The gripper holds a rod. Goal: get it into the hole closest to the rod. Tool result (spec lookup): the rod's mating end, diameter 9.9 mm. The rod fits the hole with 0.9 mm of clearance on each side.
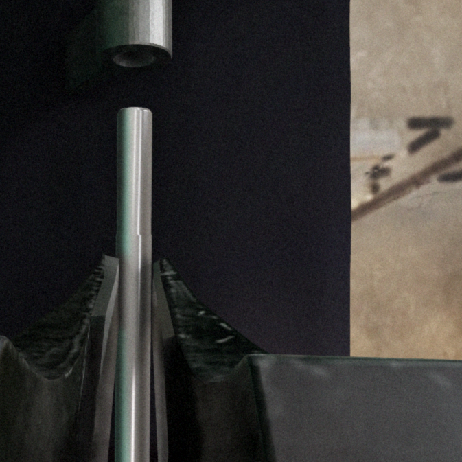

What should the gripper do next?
Swing the rod's back end 4° toward the viewer, pivoting on its leading end. Move the rod 3.5 mm away from the viewer. Then guide it straight in.
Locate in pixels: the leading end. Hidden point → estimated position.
[134, 110]
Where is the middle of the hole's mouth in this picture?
[133, 59]
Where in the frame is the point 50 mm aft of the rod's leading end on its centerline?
[133, 286]
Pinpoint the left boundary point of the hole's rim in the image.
[113, 59]
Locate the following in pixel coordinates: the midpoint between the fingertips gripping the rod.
[134, 254]
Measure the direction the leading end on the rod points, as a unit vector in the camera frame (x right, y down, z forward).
[0.01, -1.00, -0.09]
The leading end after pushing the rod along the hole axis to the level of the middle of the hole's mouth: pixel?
[134, 54]
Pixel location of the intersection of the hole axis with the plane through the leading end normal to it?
[134, 113]
